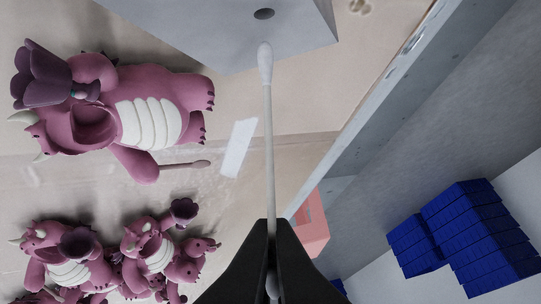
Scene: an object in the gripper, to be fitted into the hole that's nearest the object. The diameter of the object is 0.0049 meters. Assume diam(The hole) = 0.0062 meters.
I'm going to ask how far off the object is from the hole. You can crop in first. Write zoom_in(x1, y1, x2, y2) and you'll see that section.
zoom_in(180, 0, 360, 180)
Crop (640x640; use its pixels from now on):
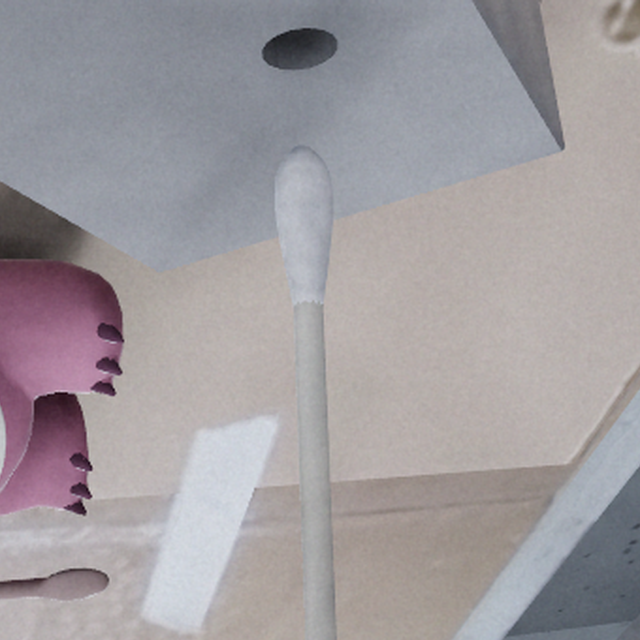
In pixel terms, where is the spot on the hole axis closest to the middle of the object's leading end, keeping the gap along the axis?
x=310, y=118
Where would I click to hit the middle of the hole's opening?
x=300, y=49
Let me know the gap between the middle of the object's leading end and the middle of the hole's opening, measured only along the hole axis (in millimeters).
6 mm
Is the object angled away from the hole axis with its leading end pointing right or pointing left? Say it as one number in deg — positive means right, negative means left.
+5.5
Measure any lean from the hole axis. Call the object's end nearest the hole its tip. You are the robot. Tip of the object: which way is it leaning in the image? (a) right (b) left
a
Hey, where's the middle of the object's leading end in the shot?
x=302, y=147
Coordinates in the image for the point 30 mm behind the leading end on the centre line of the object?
x=315, y=498
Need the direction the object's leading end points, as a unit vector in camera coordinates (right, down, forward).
[-0.04, -0.98, 0.18]
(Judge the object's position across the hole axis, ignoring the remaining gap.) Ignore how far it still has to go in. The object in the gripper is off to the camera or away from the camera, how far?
Away from the camera, 5 mm.
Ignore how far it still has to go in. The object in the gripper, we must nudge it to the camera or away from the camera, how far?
To the camera, 5 mm.
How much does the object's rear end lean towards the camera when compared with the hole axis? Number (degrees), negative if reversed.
+0.7
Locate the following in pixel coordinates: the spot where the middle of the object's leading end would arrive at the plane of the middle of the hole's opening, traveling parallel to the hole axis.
x=292, y=81
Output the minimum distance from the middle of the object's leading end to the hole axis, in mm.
5 mm
